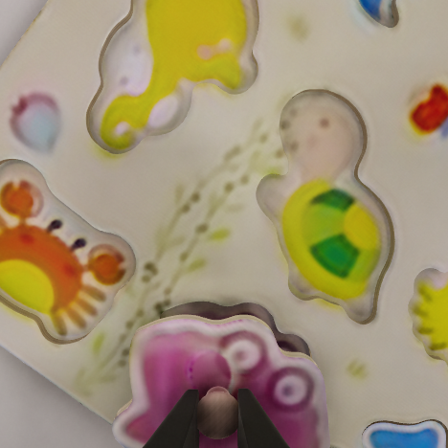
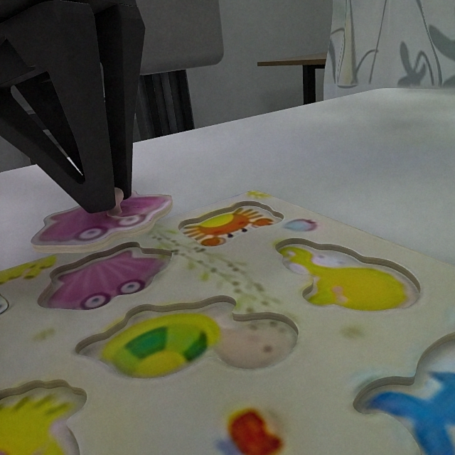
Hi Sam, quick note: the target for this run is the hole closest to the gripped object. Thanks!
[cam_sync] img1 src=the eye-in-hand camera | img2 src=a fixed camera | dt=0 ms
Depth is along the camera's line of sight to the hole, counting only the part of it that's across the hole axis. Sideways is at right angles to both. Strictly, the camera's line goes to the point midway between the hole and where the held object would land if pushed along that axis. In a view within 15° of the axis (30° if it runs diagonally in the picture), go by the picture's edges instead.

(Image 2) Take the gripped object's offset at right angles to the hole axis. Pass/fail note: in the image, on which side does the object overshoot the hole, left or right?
Right
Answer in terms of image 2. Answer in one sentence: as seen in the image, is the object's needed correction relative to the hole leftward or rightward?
Its needed correction is leftward.
